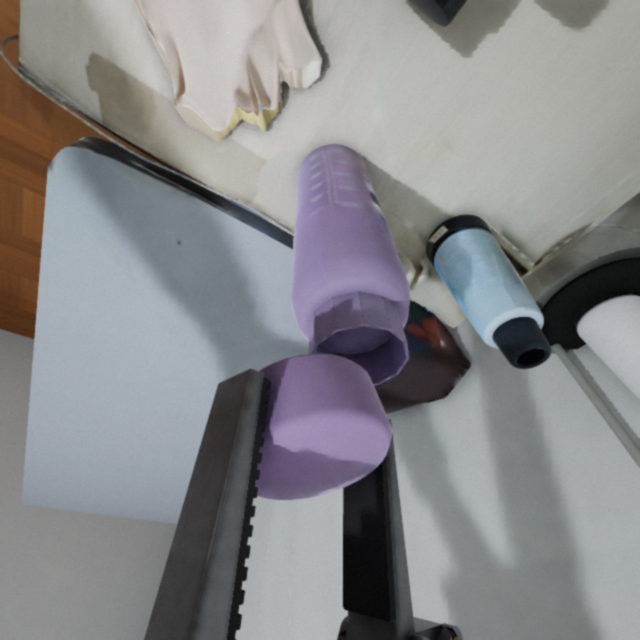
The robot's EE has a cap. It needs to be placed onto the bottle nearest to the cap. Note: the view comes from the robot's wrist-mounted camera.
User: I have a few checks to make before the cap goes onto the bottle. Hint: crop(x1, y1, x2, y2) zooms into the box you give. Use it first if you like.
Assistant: crop(110, 120, 470, 480)
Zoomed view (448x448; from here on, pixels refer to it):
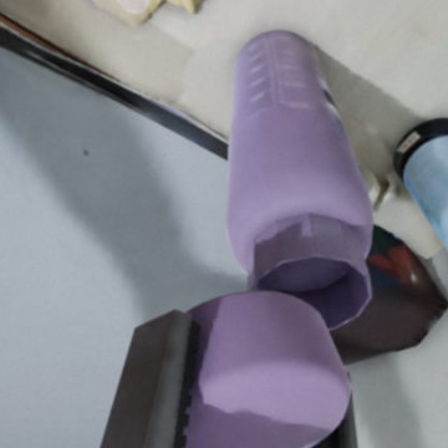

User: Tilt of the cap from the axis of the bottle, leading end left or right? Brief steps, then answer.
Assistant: Leading end at [241, 349]
20 mm back along its center line: [253, 408]
If it were straight, that would be at [240, 411]
The difference has a component of 13.5 px right
At about 3.51 px/mm, that's 13.5 / 3.51 = 3.8 mm
Its rear end leans asin(3.8 / 20) = 11° that way, so its leading end points left
Final answer: Left

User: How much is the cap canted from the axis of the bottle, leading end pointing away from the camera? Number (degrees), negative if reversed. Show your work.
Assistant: Leading end at [241, 349]
20 mm back along its center line: [253, 408]
If it were straight, that would be at [240, 411]
The difference has a component of 0.9 px closer to the camera
At about 1.6 px/mm, that's 0.9 / 1.6 = 0.6 mm
Its rear end leans asin(0.6 / 20) = 2° that way, so its leading end points farther from the camera
Final answer: +2

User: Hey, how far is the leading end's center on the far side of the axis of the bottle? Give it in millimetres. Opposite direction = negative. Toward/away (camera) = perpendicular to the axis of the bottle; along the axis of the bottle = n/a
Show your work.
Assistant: Leading end at [241, 349], bottle at [310, 298]
Gap along the axis ≈ 30.6 mm
Pushed straight on, it lands at [241, 278]
Its miss has a component of 24.8 px closer to the camera
Scale that way ≈ 1.68 px/mm
Offset = 24.8 / 1.68 = 14.8 mm
Final answer: -14.8

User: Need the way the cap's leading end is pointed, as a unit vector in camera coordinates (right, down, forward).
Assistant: [-0.22, -0.64, 0.73]

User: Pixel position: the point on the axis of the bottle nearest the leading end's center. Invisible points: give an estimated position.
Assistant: [320, 367]
